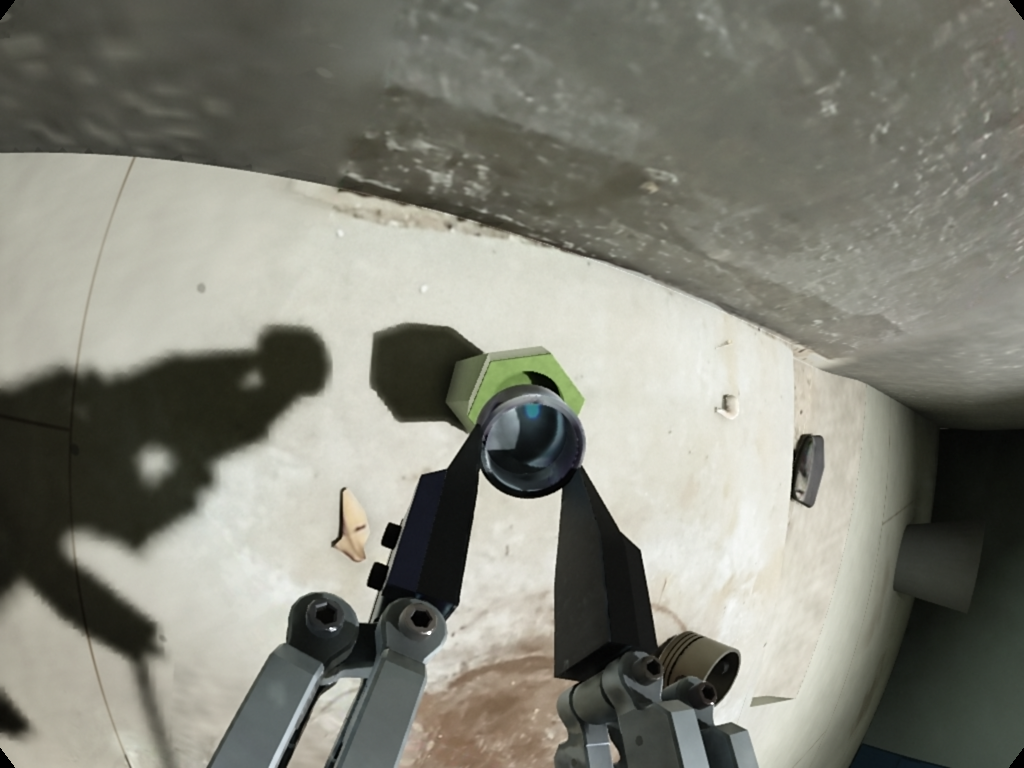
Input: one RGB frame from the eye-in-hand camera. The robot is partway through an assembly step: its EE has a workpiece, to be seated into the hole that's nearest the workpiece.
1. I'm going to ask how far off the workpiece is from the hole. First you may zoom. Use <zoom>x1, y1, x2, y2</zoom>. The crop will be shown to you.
<zoom>410, 310, 610, 510</zoom>
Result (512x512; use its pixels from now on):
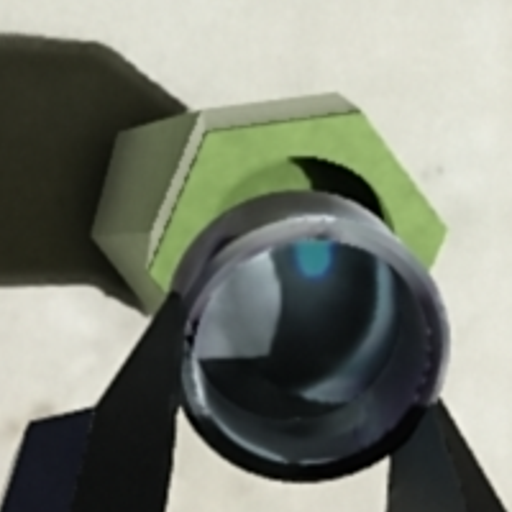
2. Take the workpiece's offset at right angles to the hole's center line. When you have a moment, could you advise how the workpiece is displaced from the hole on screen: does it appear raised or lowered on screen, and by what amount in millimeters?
Raised, 3.8 mm
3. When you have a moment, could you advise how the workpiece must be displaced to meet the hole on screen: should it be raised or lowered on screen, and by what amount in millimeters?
Lowered, 3.8 mm
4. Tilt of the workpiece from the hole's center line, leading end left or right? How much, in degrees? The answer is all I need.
2 degrees left
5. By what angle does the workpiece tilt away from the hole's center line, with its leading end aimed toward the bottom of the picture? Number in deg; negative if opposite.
0
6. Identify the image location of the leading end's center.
(292, 312)
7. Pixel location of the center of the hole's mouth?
(299, 252)
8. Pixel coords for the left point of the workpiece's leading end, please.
(164, 315)
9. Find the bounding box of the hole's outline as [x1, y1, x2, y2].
[201, 156, 395, 344]
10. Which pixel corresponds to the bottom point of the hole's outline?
(298, 345)
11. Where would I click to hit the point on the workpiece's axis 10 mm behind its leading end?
(303, 339)
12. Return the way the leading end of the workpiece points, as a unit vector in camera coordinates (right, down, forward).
[-0.10, -0.18, 0.98]
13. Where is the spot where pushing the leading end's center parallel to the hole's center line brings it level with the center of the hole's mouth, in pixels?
(265, 229)
